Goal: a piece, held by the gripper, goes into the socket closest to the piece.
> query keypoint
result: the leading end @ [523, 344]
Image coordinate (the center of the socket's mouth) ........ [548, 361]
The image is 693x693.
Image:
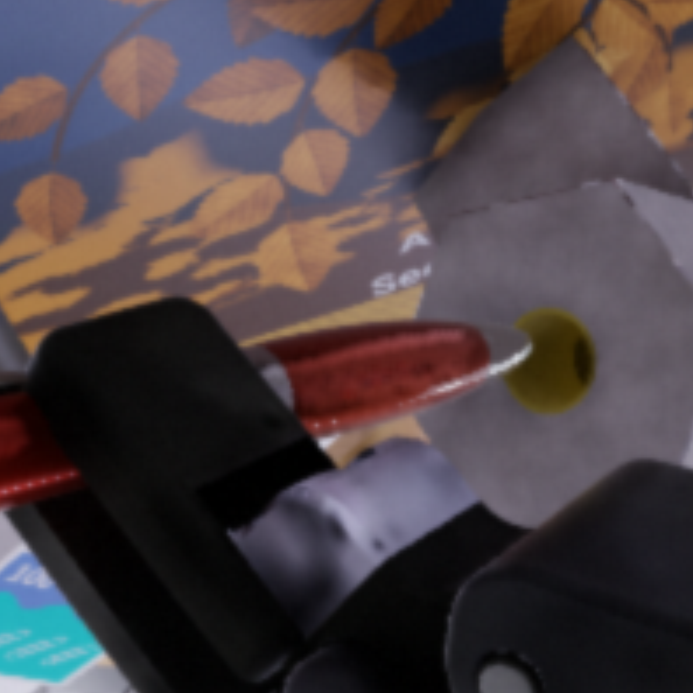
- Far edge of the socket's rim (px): [506, 362]
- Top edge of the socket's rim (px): [545, 313]
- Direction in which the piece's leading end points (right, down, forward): [0.67, -0.15, 0.73]
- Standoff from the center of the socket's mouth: 12.4 mm
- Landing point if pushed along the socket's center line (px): [560, 343]
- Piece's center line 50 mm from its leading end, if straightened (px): [310, 350]
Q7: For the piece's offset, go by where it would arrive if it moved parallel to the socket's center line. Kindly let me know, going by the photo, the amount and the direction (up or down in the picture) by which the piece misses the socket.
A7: Up, 2.8 mm
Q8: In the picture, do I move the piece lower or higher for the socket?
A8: Move it lower in the picture.
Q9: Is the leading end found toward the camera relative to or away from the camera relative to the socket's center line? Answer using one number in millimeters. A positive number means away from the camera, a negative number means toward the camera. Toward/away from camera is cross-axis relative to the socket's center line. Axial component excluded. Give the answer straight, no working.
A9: -2.3
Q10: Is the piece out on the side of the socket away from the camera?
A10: No
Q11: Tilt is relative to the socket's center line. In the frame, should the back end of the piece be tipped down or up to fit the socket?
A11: up
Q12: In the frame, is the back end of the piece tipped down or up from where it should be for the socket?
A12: down
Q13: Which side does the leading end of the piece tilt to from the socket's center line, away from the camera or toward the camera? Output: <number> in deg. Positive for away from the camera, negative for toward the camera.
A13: -6
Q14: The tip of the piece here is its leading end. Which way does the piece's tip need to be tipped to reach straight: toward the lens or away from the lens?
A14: Away from the lens, by 6°.
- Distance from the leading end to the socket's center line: 3.6 mm
